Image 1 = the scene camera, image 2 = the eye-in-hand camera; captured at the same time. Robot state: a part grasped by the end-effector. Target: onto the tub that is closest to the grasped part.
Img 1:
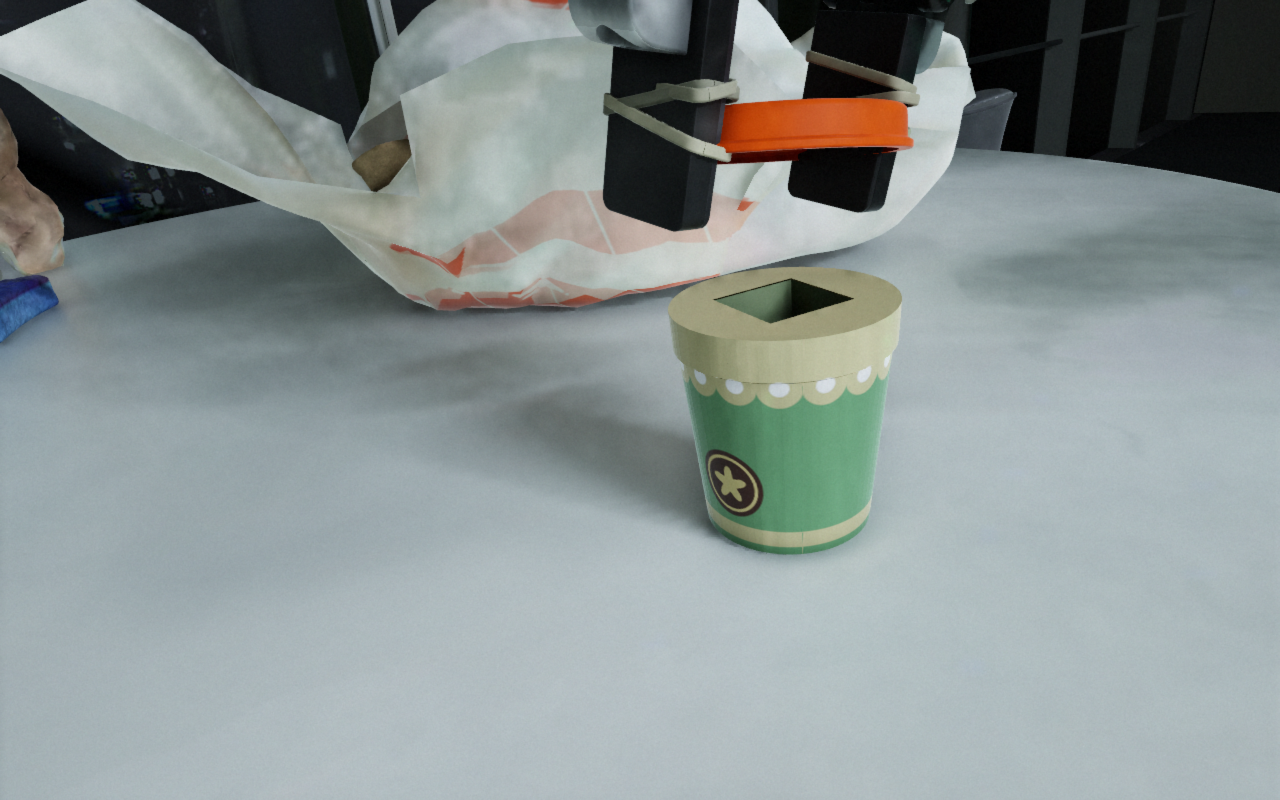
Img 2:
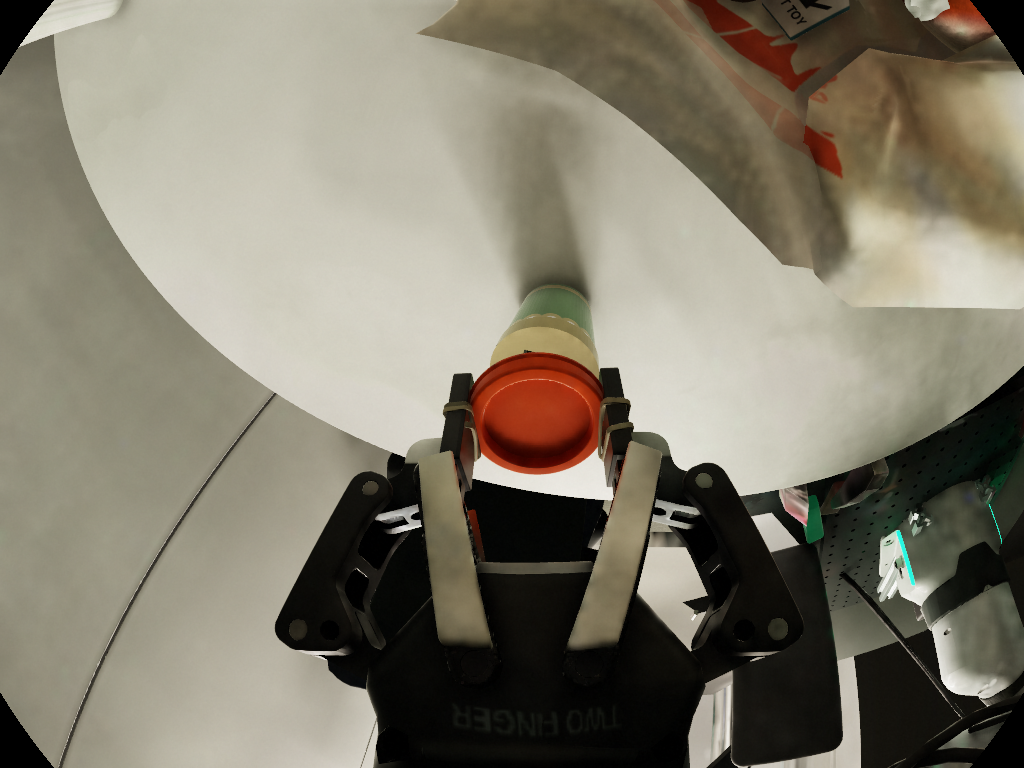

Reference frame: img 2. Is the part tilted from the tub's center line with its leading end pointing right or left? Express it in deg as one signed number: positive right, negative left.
-8
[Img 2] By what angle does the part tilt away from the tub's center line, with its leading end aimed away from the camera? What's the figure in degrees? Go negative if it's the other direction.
+7
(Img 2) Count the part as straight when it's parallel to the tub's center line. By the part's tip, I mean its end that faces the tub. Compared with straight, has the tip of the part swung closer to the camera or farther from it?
farther
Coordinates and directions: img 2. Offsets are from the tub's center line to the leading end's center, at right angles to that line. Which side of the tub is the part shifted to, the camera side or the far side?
The camera side, 3.2 mm.
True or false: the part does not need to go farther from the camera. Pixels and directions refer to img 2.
False
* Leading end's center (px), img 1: (770, 157)
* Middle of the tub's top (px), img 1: (781, 299)
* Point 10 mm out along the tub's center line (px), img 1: (780, 250)
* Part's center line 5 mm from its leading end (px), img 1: (770, 129)
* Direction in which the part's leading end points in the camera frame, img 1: [0.05, 0.97, 0.26]
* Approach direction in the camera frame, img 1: [0.10, 0.90, 0.42]
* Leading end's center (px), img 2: (537, 414)
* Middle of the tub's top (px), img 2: (543, 374)
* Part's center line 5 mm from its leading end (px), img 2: (537, 422)
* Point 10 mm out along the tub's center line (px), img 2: (540, 389)
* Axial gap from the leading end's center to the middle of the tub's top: 27.6 mm
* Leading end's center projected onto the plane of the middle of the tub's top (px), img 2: (546, 368)
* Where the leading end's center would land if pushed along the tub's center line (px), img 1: (774, 294)
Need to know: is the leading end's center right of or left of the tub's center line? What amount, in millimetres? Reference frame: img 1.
Left, 1.4 mm
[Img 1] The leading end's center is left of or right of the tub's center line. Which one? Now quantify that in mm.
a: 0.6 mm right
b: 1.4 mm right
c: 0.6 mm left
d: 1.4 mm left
d
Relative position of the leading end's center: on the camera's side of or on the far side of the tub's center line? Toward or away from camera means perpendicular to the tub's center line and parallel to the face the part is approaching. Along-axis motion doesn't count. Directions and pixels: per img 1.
Far side
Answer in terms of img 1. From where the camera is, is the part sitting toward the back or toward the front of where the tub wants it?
back
